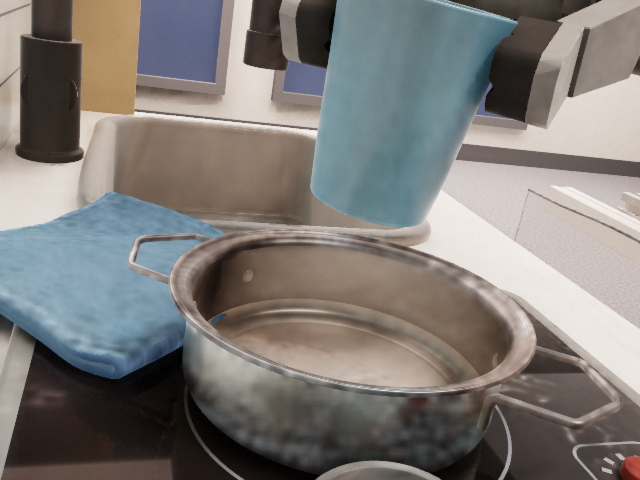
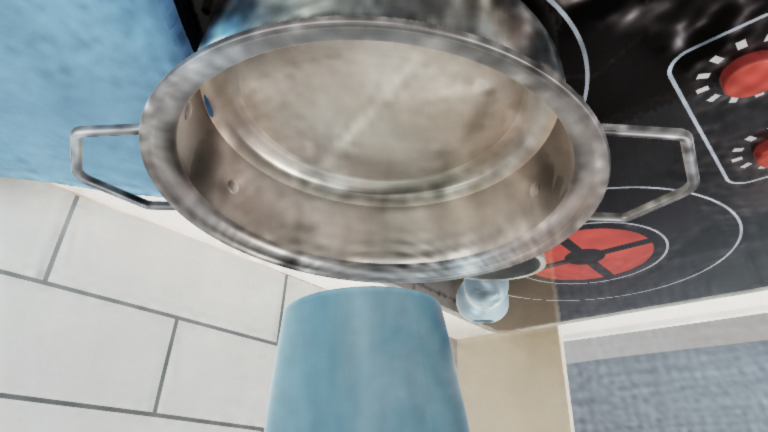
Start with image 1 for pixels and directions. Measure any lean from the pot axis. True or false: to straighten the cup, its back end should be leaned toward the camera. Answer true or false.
false
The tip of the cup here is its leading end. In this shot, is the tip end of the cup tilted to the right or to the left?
It's tilted to the left.
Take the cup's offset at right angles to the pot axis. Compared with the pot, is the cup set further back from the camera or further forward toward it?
Further forward
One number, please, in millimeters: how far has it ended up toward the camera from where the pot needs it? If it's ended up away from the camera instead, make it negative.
+0.9 mm
